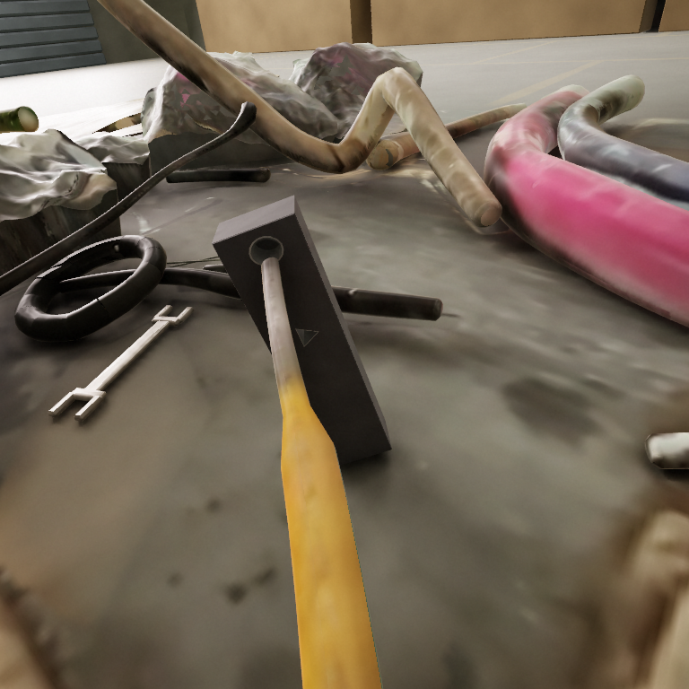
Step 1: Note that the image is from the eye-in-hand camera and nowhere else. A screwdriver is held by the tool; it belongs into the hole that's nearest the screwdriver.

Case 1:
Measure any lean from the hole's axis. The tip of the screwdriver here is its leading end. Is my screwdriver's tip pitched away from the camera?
No.

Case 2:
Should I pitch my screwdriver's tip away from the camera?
Yes.

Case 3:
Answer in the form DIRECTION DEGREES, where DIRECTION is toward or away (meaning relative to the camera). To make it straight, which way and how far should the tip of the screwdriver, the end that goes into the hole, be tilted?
away 8

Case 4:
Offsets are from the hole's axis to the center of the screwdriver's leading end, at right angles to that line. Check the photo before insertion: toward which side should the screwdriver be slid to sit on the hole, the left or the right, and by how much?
The left, 1 mm

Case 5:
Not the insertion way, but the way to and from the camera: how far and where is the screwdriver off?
2 mm too far from the camera

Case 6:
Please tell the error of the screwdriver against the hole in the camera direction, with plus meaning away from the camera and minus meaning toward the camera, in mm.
+2 mm

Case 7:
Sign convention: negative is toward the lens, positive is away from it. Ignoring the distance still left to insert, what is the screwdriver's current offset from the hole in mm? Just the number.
2

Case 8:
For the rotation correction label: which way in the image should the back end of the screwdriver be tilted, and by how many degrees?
Left, 8°

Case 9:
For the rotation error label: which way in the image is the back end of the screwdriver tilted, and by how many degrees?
Right, 8°

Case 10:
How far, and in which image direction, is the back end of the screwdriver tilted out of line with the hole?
8° to the right
